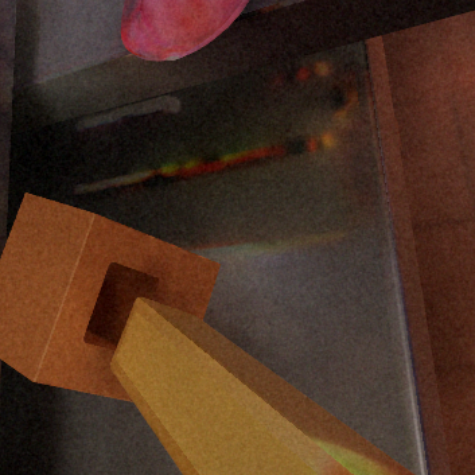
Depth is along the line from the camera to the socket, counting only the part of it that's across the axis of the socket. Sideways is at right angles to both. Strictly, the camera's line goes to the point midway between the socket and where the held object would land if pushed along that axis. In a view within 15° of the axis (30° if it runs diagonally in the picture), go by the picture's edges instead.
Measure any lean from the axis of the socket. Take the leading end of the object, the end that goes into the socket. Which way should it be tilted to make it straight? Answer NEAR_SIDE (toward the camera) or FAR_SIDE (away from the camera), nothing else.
NEAR_SIDE
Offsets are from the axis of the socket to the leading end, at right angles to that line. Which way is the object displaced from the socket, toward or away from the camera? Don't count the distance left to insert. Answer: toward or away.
away
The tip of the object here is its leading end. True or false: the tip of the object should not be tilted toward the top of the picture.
True
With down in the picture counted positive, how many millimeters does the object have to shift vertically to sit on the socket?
-5.2 mm
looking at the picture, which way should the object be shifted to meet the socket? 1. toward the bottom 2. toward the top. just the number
2
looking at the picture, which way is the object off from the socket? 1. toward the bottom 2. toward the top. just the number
1
